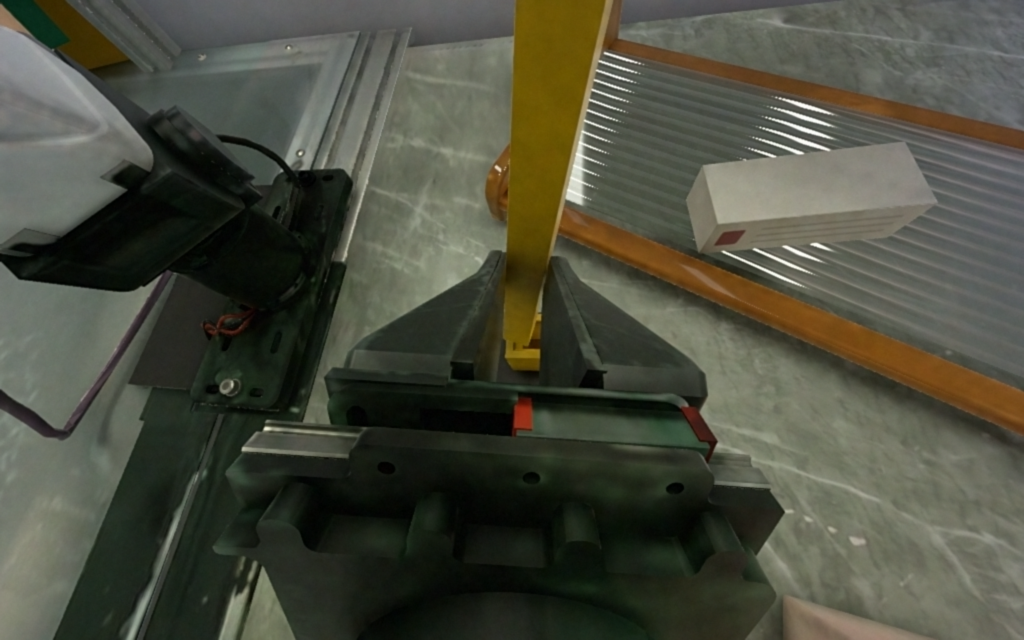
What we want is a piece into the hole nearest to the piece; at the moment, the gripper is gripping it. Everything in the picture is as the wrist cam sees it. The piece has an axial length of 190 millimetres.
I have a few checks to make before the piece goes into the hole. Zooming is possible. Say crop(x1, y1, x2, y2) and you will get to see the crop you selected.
crop(460, 270, 560, 370)
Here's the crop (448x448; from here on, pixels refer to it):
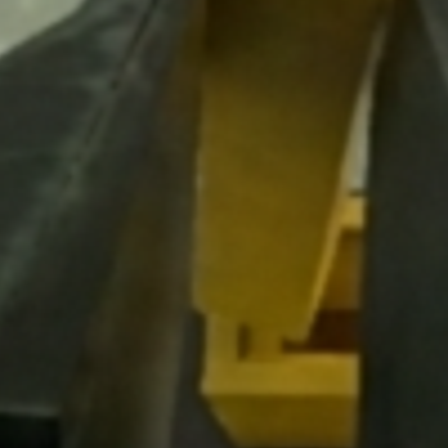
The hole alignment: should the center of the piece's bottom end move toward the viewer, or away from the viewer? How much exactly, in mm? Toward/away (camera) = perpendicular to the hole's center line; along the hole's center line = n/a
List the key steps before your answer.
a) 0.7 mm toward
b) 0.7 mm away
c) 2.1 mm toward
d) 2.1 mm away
Bottom at (264, 282), hole at (312, 293)
Gap along the axis ≈ 3.7 mm
Pushed straight in, it lands at (268, 292)
Its miss has a component of 15.9 px away from the viewer
Scale that way ≈ 7.6 px/mm
Offset = 15.9 / 7.6 = 2.1 mm
So: c
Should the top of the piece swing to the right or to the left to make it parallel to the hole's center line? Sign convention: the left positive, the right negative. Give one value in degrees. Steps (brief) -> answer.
Bottom at (264, 282)
50 mm back along its center line: (293, 83)
If it were straight, that would be at (197, 113)
The difference has a component of 100.5 px to the right
At about 10.7 px/mm, that's 100.5 / 10.7 = 9.4 mm
Its top leans asin(9.4 / 50) = 11° that way, so its bottom points to the left
So: 11
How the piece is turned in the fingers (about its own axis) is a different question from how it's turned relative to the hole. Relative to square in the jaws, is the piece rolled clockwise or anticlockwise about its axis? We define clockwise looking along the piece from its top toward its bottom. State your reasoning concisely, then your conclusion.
Across its bottom, its midline runs from (214, 266) to (315, 298)
Square in the fingers, that would run from (211, 278) to (317, 286)
So it's rolled about 14° clockwise
So: Clockwise
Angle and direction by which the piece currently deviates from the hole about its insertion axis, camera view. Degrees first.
15° clockwise
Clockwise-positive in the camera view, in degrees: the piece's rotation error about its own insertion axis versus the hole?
15°
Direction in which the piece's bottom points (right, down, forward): [-0.04, 0.41, 0.91]
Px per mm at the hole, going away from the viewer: 7.6
